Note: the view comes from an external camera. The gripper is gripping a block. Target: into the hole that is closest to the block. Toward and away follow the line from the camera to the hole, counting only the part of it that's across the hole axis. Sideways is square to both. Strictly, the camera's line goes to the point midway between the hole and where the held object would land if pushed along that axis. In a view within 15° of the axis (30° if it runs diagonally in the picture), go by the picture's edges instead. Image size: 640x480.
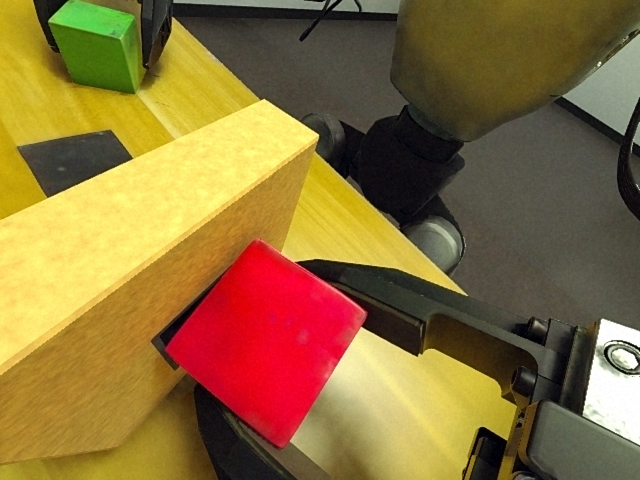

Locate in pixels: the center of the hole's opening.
(216, 306)
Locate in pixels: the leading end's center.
(232, 296)
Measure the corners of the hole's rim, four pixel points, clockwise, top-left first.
(159, 336), (258, 243), (249, 290), (178, 365)
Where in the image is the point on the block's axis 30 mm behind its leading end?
(303, 349)
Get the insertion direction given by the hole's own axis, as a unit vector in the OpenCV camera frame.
[-0.81, -0.57, 0.11]
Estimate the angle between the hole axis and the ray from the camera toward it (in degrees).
75.2°
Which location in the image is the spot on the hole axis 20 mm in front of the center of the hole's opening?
(259, 340)
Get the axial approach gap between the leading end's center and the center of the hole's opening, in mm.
4.0 mm
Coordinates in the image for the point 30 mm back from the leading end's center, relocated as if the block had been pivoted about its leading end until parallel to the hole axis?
(302, 350)
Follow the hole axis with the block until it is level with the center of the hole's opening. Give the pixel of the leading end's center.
(223, 289)
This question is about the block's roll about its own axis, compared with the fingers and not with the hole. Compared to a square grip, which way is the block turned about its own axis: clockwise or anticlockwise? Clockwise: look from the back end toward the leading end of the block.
anticlockwise
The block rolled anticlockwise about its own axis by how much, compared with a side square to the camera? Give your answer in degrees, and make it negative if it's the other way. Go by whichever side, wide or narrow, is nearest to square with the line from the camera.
4.2
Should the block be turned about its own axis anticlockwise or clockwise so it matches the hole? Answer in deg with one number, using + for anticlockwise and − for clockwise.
-22.3
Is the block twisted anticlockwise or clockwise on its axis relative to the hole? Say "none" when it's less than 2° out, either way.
anticlockwise
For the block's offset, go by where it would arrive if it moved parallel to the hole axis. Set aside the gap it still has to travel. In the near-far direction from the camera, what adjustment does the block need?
Move it farther from the camera.
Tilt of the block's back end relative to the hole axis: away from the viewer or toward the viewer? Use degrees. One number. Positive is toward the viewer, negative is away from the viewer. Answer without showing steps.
3.4
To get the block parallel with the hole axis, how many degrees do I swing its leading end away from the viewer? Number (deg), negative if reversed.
-3.4
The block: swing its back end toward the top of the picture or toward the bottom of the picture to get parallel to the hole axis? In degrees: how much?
down, 0.4°
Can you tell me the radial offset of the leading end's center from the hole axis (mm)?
10.0 mm
